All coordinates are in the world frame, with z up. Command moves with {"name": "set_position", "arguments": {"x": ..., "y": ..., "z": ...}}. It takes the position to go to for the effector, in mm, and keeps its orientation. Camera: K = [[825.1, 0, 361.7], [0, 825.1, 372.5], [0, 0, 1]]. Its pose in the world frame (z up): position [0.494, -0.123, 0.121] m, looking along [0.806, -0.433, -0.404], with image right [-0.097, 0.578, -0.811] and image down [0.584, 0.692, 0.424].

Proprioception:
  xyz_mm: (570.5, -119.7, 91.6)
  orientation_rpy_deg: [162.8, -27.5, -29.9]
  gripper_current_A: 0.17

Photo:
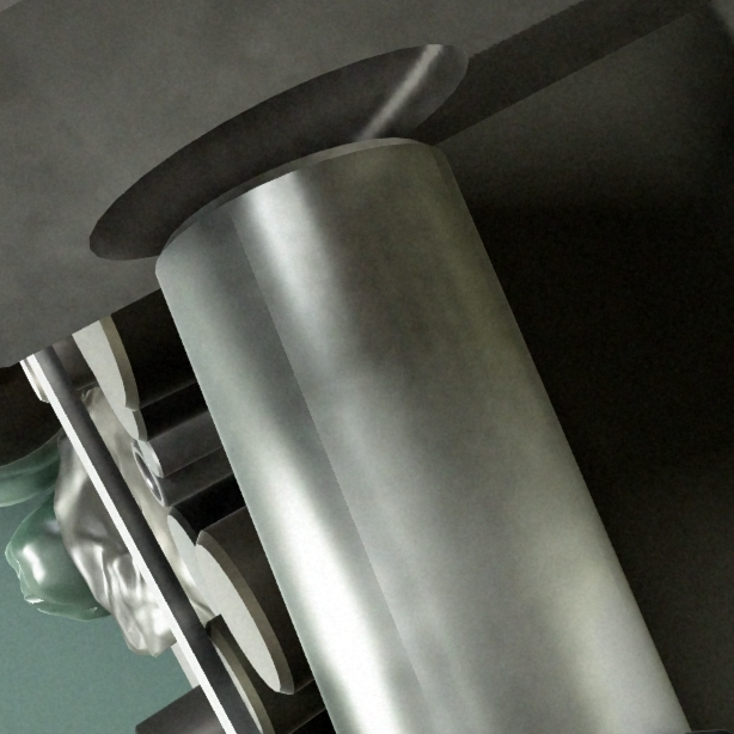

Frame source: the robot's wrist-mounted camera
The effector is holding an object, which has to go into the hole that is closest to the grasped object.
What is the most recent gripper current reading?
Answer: 0.17 A
